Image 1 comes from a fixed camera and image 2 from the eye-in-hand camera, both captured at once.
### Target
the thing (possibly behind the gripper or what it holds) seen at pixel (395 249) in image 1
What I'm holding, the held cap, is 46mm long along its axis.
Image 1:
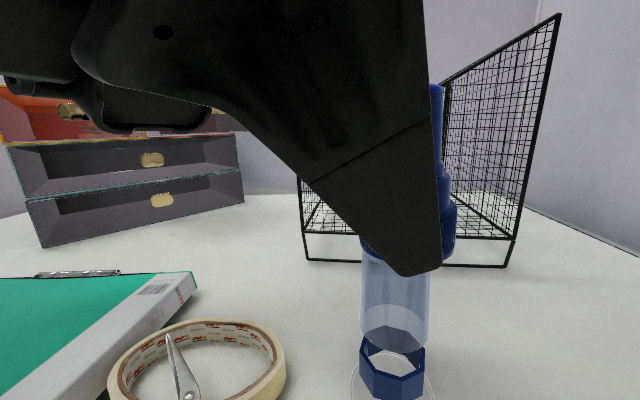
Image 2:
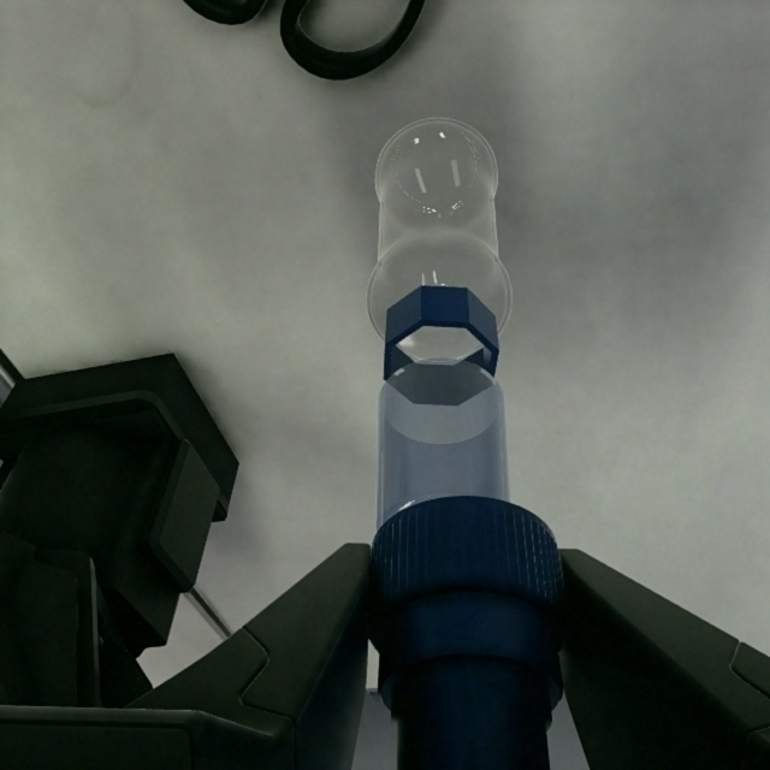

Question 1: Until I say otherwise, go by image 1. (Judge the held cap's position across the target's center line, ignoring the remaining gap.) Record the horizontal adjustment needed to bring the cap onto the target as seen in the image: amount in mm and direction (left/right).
3 mm left

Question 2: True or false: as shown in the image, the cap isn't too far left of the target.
True

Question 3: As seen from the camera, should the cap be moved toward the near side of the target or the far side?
near
